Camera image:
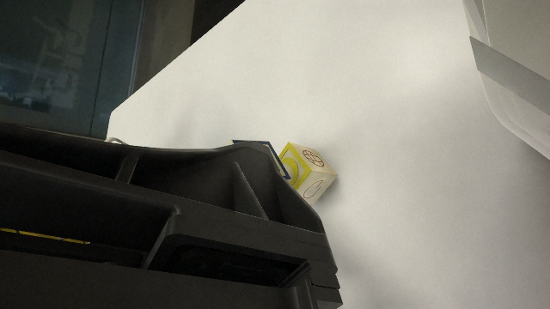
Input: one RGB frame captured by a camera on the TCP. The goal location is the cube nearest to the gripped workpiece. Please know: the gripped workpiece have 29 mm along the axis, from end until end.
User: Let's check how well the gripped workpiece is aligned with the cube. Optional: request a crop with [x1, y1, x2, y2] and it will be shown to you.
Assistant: [210, 130, 330, 250]
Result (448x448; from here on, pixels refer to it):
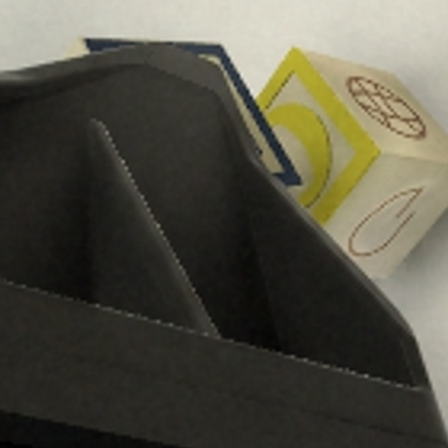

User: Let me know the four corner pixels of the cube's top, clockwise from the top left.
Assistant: (293, 43), (379, 151), (282, 275), (211, 162)

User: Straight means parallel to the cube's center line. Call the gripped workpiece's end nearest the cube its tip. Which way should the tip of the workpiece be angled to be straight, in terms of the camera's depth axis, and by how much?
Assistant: Toward the camera, 5.2°

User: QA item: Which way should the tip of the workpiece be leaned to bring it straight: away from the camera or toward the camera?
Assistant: The tip should be leaned 5.2° toward the camera.

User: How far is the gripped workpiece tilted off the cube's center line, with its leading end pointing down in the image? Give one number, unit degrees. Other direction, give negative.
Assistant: -9.2

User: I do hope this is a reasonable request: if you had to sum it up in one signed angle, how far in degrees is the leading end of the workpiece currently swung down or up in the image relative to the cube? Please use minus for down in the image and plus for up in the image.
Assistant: +9.2°

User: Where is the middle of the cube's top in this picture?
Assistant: (288, 157)

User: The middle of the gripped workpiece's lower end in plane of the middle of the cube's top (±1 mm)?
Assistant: no

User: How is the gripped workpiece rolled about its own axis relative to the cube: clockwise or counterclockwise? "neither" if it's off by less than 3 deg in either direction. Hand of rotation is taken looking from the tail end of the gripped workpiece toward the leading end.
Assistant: clockwise

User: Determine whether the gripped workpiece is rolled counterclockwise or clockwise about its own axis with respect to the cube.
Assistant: clockwise

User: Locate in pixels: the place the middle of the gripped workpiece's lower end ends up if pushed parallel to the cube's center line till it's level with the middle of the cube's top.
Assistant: (293, 176)

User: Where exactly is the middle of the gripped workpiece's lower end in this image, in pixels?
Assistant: (213, 165)

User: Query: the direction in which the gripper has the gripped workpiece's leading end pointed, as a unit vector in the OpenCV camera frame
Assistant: [0.68, -0.01, 0.73]

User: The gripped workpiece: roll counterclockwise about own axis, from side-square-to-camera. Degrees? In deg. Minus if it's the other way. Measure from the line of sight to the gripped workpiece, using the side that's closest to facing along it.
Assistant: 31.8

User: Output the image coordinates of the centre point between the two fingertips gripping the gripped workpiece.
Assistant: (132, 131)

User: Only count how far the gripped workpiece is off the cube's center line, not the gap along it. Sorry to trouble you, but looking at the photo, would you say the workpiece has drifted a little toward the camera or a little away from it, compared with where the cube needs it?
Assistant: toward

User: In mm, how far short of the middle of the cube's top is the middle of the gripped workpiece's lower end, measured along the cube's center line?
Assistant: 18.9 mm

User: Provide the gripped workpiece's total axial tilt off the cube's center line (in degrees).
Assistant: 10.6 deg
